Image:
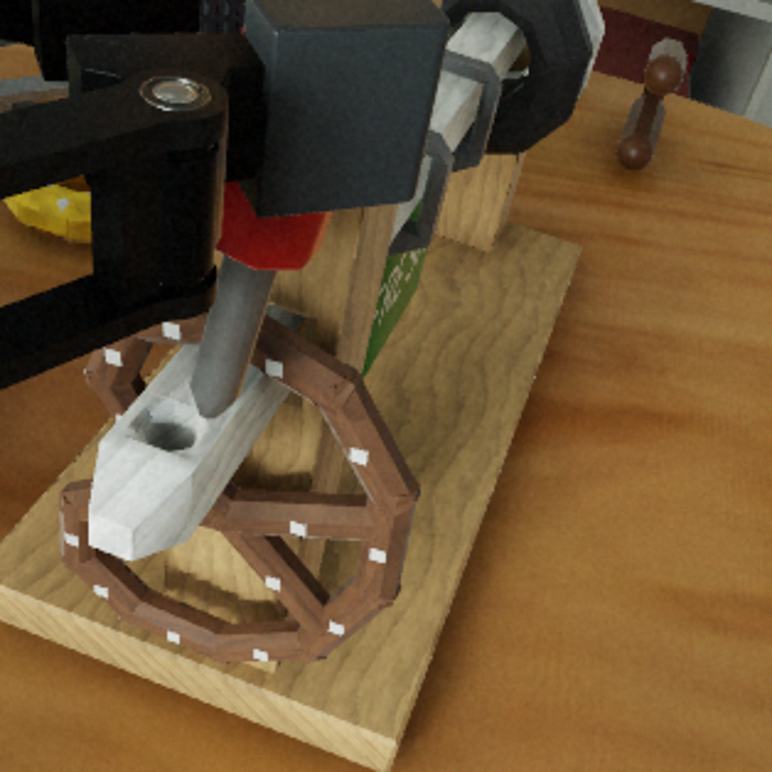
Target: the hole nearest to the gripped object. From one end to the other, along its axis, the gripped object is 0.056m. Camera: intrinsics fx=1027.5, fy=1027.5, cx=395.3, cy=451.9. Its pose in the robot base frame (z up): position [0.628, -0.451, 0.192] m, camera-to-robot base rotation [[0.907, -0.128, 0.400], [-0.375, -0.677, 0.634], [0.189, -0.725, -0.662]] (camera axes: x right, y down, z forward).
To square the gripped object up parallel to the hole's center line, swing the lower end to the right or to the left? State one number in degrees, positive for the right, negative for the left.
8
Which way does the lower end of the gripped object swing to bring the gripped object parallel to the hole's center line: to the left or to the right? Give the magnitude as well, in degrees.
8° right
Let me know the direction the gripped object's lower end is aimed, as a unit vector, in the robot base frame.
[-0.14, 0.03, -0.99]
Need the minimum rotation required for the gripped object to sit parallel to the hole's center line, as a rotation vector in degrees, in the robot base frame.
[-2, -8, 0]
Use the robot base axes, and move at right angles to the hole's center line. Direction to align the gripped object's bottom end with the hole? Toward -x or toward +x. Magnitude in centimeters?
0.4 cm -x
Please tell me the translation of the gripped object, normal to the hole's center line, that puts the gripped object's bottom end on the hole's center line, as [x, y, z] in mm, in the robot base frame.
[-4.0, 2.3, 0.0]
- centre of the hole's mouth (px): [171, 425]
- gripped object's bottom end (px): [207, 413]
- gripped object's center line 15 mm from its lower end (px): [234, 322]
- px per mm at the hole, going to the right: 7.8
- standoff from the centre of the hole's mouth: 0.4 cm
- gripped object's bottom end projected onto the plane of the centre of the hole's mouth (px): [206, 433]
